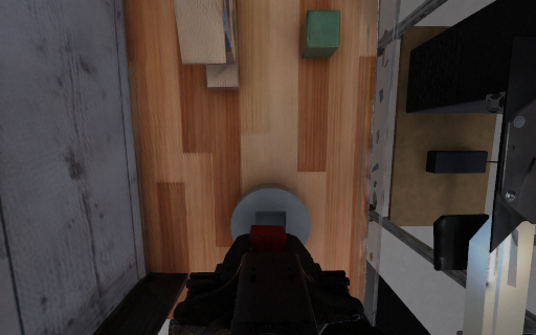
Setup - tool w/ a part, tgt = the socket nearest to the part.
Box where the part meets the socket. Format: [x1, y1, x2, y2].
[200, 190, 310, 300]
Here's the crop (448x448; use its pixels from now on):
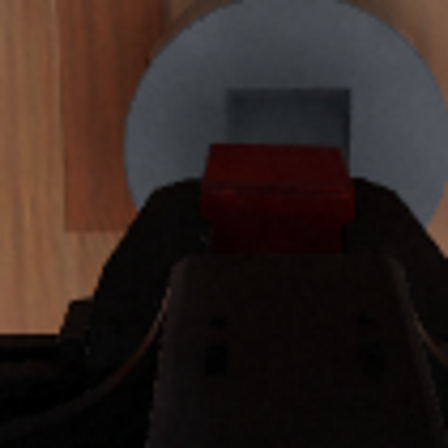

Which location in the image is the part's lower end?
x=272, y=211

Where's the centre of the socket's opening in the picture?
x=287, y=151

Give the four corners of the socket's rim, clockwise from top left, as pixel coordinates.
x=224, y=88, x=351, y=87, x=349, y=213, x=225, y=214

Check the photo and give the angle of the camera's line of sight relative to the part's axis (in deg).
19°

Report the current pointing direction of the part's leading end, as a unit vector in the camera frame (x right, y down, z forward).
[-0.02, 0.00, 1.00]

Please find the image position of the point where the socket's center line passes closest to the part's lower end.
x=292, y=203

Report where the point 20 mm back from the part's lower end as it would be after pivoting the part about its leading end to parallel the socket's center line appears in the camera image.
x=275, y=259

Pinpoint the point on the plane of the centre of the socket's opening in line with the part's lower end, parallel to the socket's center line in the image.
x=270, y=159

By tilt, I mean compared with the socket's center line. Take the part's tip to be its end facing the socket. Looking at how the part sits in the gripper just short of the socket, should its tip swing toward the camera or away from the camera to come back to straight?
Its tip should swing 8° toward the camera.

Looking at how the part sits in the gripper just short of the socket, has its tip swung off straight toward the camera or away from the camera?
Its tip has swung 8° away from the camera.
